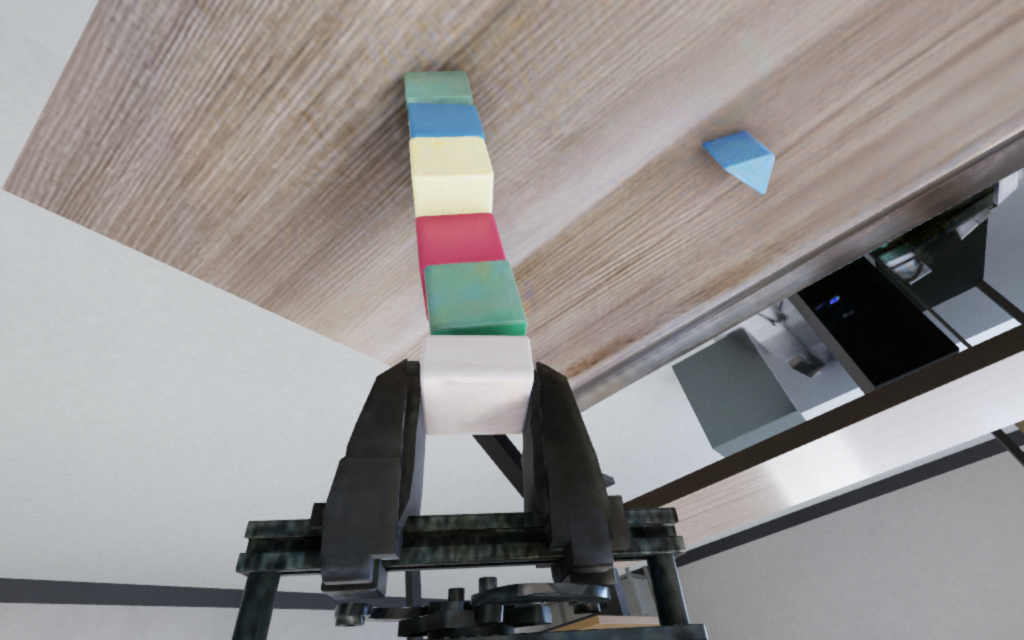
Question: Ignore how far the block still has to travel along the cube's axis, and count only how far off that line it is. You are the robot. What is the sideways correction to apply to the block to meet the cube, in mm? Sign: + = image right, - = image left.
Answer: +1.8 mm
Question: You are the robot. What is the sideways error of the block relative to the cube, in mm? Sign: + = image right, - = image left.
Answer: -1.8 mm
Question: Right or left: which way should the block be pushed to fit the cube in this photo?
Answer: It should be pushed to the right.
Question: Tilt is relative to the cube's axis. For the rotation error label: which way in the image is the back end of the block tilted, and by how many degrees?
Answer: Left, 6°
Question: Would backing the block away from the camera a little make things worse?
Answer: No
